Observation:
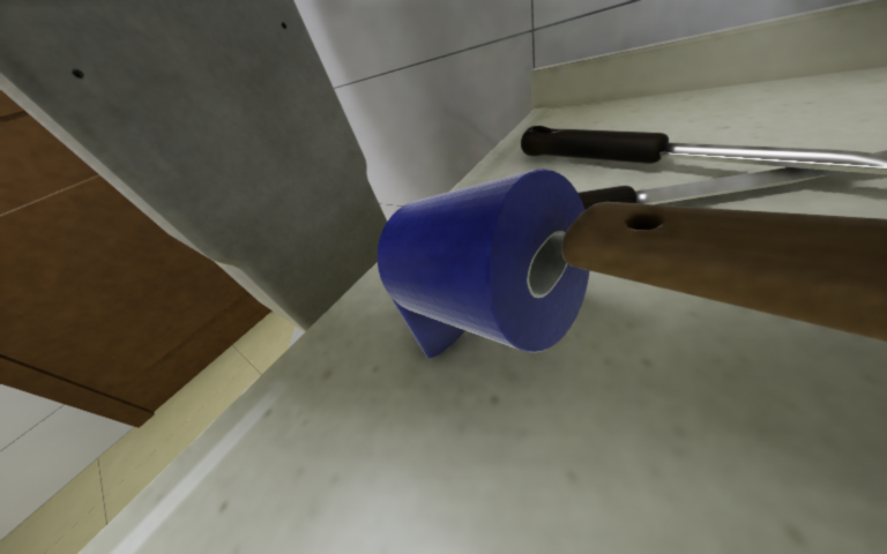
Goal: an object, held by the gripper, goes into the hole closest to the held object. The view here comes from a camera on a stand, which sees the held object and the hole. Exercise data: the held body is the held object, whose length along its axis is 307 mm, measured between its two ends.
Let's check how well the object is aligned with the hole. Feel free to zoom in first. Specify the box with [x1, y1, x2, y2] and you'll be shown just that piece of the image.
[370, 0, 850, 480]
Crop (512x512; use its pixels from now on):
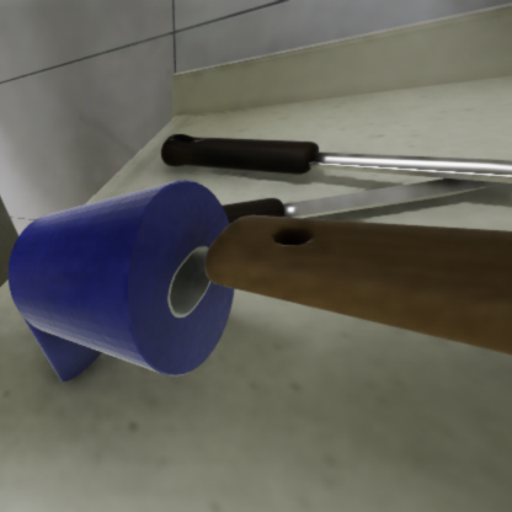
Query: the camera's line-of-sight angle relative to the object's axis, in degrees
67.1
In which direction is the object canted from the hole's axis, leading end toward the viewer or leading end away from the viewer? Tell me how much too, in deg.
3.9 degrees toward
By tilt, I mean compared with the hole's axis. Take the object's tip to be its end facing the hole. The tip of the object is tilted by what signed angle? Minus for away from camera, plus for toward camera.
+3.9°
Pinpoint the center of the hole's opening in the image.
(192, 281)
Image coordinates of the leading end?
(216, 246)
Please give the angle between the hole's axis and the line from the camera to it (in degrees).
59.8
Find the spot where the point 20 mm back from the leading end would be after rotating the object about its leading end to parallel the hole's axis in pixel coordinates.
(324, 241)
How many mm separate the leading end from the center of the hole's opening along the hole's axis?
7.3 mm
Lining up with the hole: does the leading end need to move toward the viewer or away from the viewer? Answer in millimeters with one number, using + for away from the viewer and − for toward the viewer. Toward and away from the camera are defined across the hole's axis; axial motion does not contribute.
+2.9
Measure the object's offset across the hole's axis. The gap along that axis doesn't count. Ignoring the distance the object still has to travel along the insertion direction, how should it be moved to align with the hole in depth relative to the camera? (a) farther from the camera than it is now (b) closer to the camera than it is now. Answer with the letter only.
a
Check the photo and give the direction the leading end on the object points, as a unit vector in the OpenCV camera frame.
[-0.65, -0.27, 0.71]
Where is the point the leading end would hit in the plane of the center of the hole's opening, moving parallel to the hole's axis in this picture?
(188, 247)
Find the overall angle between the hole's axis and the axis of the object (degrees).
11.4
